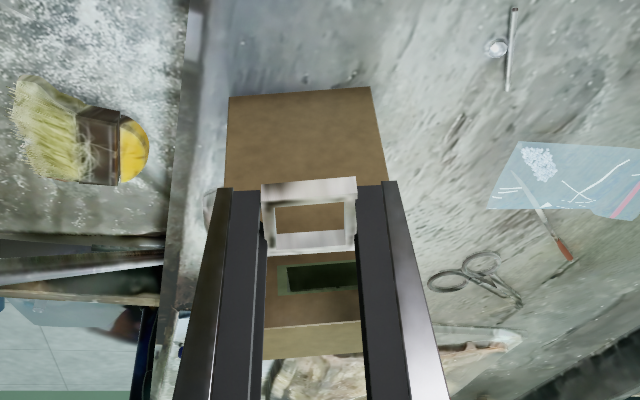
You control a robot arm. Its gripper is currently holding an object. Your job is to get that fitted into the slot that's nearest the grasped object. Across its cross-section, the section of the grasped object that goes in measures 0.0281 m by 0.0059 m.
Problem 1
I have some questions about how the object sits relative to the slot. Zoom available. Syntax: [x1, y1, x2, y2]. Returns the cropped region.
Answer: [210, 150, 440, 380]
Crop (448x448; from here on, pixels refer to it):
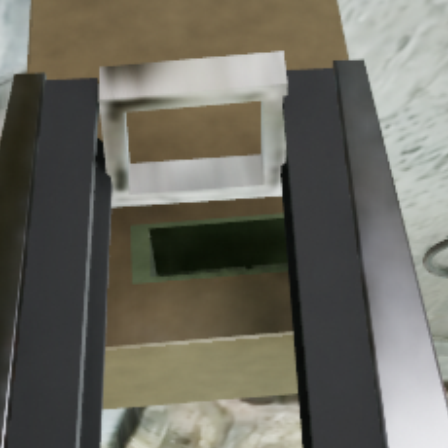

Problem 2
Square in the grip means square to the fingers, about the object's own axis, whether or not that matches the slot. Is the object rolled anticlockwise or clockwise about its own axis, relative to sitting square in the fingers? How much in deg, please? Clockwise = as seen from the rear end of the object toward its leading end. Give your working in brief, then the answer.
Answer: Across its leading end, its midline runs from [110, 192] to [282, 180]
Square in the fingers, that would run from [110, 190] to [282, 181]
So it's rolled about 1° anticlockwise
So: anticlockwise, 1°

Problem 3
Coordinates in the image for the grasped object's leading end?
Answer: [196, 186]

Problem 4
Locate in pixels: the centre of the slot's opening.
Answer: [239, 245]

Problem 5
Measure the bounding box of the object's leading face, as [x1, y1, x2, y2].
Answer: [110, 165, 284, 207]

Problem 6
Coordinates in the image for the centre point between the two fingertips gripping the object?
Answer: [192, 120]

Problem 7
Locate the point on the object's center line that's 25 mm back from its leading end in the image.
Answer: [184, 89]

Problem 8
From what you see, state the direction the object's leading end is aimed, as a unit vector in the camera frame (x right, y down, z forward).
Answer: [0.05, 0.62, 0.78]

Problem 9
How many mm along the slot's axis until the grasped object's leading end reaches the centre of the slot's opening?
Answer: 20.9 mm

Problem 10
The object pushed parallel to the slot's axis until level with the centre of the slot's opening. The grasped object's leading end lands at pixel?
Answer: [202, 250]
